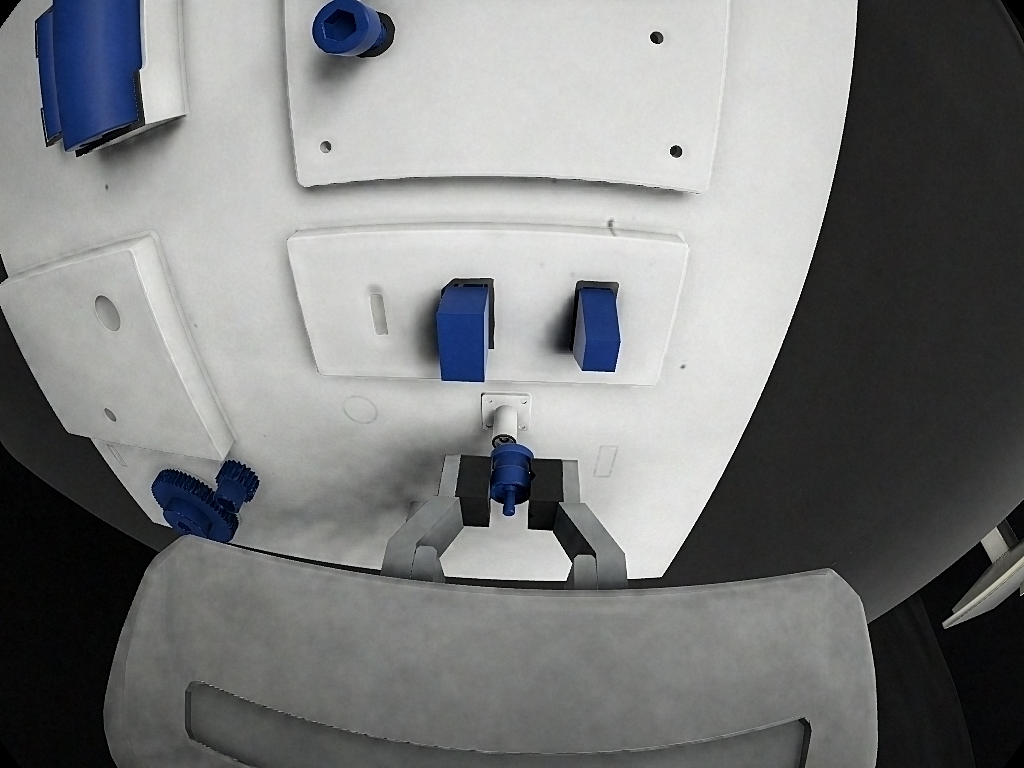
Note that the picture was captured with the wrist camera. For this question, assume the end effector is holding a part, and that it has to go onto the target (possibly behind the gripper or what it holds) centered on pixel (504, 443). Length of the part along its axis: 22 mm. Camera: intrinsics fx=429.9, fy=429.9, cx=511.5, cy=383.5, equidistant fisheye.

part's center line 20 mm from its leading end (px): (508, 507)
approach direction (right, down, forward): [0.03, -0.62, 0.79]
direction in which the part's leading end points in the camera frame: [0.05, -0.66, 0.75]
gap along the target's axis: 6 mm
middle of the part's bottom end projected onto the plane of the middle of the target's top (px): (512, 444)
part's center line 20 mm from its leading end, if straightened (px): (510, 505)
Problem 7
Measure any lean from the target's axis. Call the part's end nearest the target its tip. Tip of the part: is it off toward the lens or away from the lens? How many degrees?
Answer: Toward the lens, 3°
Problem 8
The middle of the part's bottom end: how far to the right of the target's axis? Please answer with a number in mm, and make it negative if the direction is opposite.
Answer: 3
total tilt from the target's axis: 3°
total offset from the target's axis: 3 mm
